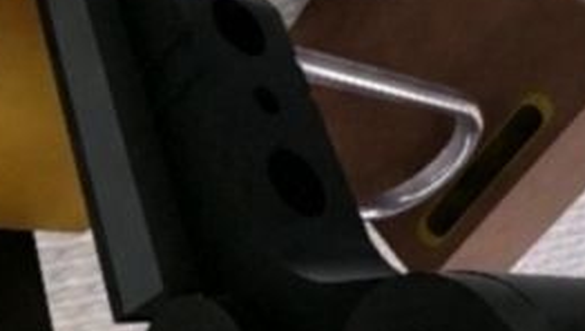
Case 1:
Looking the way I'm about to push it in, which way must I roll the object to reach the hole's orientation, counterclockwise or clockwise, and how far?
Counterclockwise, 3°.
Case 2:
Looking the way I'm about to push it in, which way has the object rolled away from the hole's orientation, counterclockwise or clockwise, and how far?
Clockwise, 3°.
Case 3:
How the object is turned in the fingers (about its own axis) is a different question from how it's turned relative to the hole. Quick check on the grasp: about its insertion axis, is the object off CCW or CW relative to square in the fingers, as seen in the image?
CCW
